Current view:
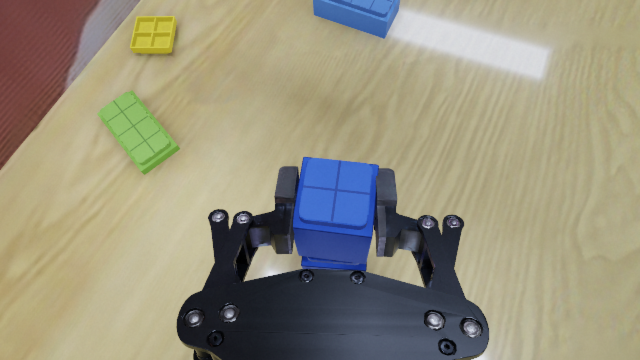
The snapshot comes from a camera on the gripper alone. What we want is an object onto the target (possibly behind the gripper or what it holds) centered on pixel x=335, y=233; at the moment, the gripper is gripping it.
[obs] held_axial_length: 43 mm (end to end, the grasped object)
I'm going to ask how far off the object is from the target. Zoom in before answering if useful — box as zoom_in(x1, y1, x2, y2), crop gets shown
zoom_in(290, 170, 410, 290)
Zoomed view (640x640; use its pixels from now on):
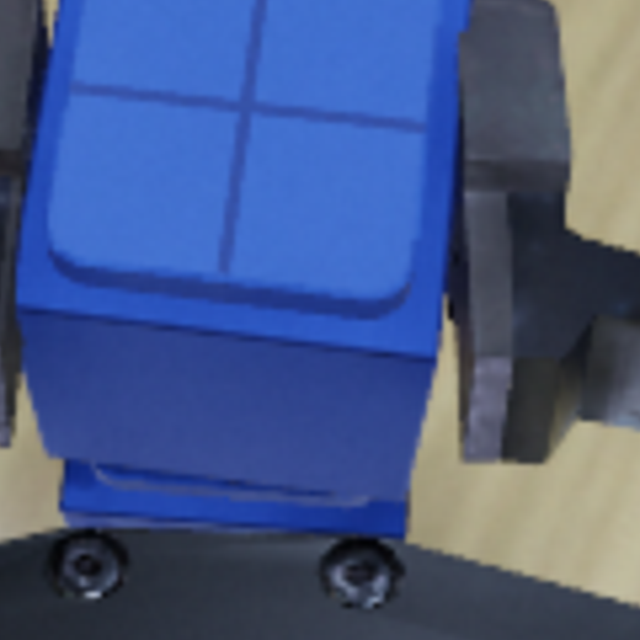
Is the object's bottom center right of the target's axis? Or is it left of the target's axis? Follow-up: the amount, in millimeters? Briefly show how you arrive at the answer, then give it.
Bottom at [245, 307], target at [244, 340]
Gap along the axis ≈ 3.0 mm
Pushed straight on, it lands at [245, 316]
Its miss has a component of 1.6 px right
Scale that way ≈ 11.12 px/mm
Offset = 1.6 / 11.12 = 0.1 mm
Final answer: right, 0.1 mm
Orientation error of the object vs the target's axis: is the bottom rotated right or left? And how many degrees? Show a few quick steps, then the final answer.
Bottom at [245, 307]
30 mm back along its center line: [246, 177]
If it were straight, that would be at [245, 203]
The difference has a component of 1.0 px right
At about 12.99 px/mm, that's 1.0 / 12.99 = 0.1 mm
Its back end leans asin(0.1 / 30) = 0° that way
Final answer: 0°
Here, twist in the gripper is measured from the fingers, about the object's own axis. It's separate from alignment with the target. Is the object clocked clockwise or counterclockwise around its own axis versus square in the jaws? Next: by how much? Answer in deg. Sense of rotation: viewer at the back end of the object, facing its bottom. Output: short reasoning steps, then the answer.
Across its bottom, its midline runs from [70, 285] to [423, 329]
Square in the fingers, that would run from [68, 303] to [424, 311]
So it's rolled about 6° clockwise
Final answer: clockwise, 6°
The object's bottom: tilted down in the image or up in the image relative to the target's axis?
down
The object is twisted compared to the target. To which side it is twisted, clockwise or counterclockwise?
Clockwise
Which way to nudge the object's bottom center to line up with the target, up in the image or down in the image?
down
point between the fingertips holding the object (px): [245, 93]
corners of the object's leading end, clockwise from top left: [97, 125], [439, 165], [406, 503], [42, 456]
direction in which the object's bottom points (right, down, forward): [0.03, 0.43, 0.90]
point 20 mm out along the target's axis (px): [244, 279]
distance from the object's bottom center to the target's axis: 2.3 mm
